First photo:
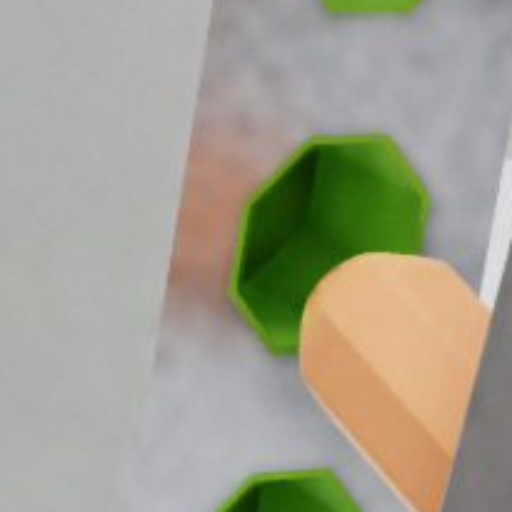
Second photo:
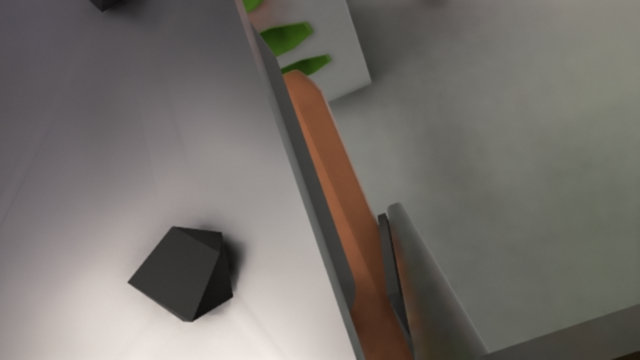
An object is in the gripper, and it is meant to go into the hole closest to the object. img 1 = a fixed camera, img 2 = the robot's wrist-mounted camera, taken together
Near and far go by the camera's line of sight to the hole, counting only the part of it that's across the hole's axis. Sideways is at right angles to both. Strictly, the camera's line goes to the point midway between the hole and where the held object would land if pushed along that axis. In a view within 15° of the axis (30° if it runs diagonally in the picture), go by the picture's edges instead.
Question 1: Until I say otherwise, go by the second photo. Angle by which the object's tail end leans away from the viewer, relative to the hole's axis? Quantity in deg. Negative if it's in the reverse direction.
+14

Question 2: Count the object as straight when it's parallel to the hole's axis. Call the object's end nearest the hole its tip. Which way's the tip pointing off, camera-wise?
Toward the camera.

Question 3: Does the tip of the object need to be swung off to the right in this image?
Yes.

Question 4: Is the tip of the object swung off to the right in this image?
No.

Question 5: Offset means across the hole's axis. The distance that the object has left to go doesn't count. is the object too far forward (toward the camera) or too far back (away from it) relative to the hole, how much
too far back, 3.6 mm

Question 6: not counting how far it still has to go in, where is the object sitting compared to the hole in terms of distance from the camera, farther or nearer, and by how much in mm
farther, 3.6 mm
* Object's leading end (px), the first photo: (352, 300)
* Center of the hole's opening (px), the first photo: (330, 244)
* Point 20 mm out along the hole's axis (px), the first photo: (452, 315)
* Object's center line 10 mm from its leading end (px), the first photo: (406, 361)
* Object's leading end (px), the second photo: (274, 78)
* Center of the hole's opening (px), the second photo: (263, 47)
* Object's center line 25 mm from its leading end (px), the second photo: (318, 181)
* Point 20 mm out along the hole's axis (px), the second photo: (298, 135)
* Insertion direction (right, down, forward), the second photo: [-0.37, -0.93, 0.02]
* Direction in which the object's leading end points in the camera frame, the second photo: [-0.39, -0.89, -0.23]
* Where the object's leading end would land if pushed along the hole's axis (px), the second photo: (263, 52)
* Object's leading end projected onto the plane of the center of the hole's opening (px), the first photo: (316, 279)

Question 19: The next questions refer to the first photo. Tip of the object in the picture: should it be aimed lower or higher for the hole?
lower

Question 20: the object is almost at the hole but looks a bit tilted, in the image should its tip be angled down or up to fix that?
its tip should be angled down.

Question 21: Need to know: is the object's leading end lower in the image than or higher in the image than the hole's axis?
Lower

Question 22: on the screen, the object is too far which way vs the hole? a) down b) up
a
